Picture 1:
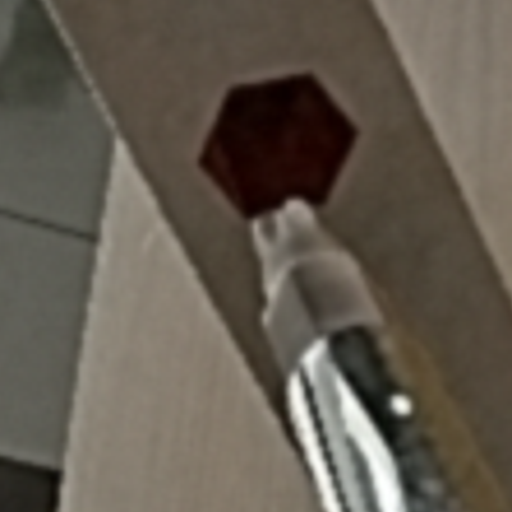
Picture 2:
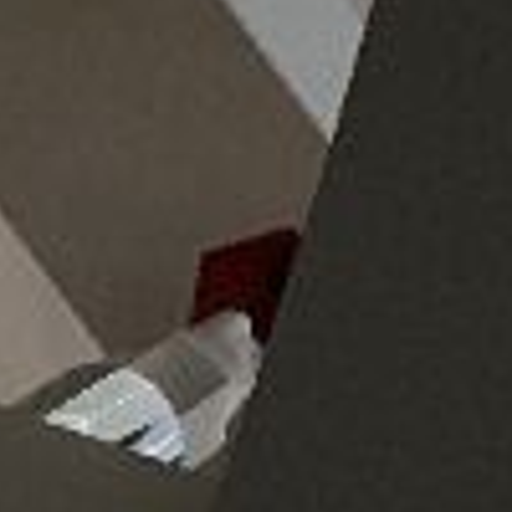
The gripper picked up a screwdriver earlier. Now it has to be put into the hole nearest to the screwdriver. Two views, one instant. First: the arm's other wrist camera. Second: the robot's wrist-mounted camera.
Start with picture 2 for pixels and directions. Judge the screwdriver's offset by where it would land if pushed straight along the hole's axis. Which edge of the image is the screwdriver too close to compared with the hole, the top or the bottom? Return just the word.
top
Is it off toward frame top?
Yes
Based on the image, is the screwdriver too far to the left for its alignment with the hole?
No
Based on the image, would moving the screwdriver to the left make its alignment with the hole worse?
No
